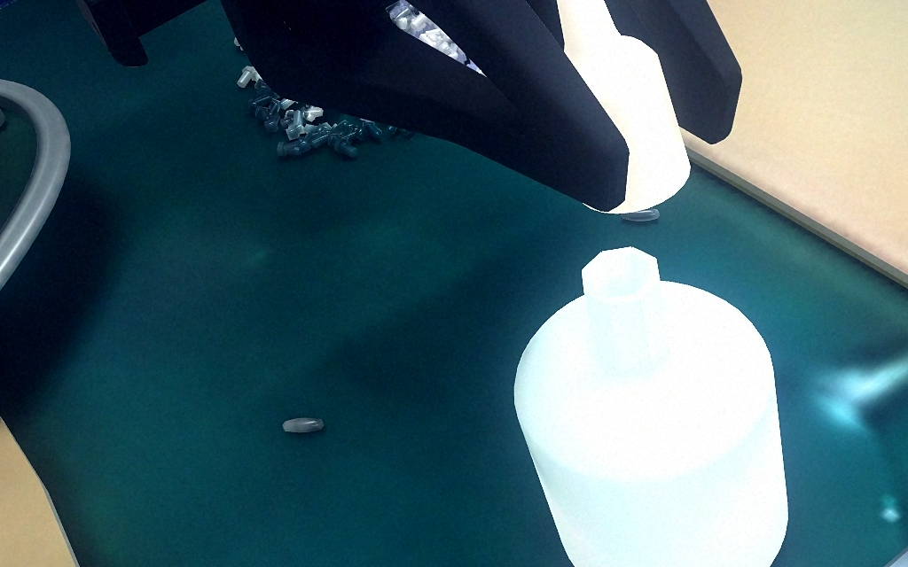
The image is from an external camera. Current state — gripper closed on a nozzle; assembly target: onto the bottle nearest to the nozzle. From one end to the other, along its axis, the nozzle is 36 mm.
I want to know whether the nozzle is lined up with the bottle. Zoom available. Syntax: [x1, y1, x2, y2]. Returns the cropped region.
[360, 0, 890, 530]
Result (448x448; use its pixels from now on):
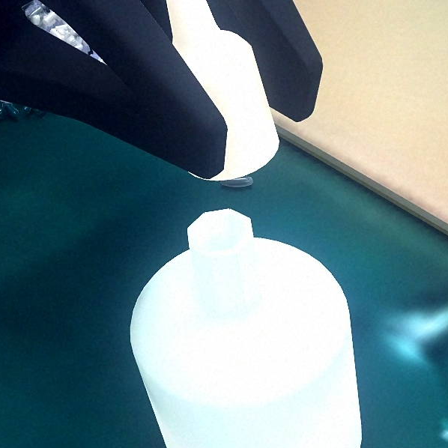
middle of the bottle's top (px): [220, 232]
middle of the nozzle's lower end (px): [230, 150]
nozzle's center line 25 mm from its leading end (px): [197, 25]
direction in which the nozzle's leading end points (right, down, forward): [0.30, 0.74, 0.60]
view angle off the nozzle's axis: 55°
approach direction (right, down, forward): [0.22, 0.69, 0.69]
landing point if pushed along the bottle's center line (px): [243, 233]
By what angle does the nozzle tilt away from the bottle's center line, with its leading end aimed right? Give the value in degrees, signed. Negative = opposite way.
4
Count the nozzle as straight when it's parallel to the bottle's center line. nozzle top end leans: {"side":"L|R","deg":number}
{"side":"L","deg":4}
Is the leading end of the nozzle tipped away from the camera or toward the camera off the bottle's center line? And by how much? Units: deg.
toward, 6°
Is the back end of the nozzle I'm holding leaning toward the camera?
No.
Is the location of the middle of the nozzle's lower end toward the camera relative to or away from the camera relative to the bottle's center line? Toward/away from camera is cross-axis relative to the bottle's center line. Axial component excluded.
toward
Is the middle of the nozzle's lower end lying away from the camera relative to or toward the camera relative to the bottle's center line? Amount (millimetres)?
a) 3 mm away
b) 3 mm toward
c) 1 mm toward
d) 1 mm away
c
